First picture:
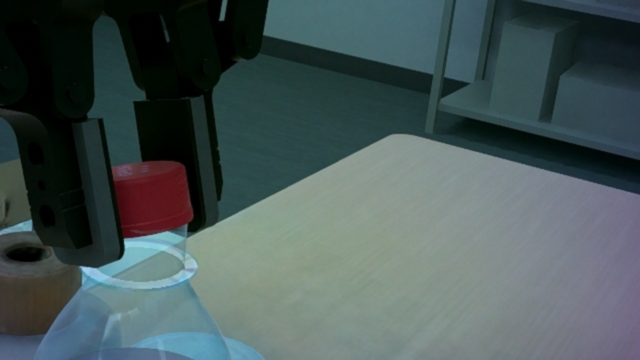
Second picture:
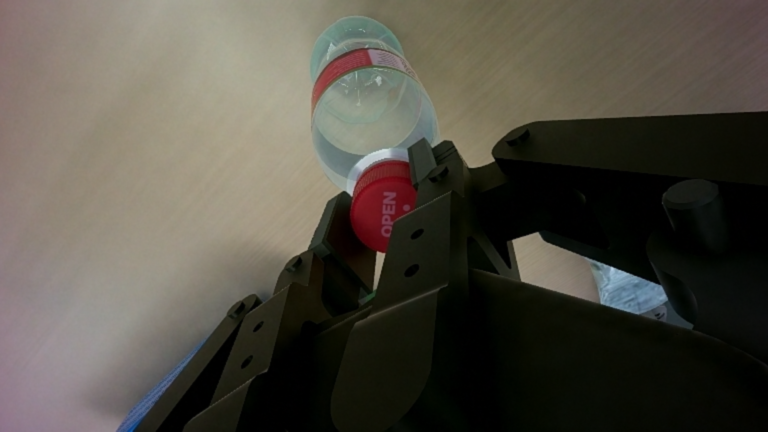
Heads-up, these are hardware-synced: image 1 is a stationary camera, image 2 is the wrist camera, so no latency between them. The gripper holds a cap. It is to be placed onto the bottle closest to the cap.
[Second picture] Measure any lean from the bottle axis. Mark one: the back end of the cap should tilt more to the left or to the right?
right

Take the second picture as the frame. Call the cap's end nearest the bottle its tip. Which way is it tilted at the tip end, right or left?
right

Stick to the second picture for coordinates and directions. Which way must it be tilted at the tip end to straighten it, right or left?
left

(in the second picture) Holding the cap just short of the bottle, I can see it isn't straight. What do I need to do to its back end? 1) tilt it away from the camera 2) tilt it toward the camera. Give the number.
1

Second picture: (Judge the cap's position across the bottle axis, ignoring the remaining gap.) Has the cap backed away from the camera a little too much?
No

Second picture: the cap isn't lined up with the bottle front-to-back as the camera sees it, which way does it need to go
back, away from the camera
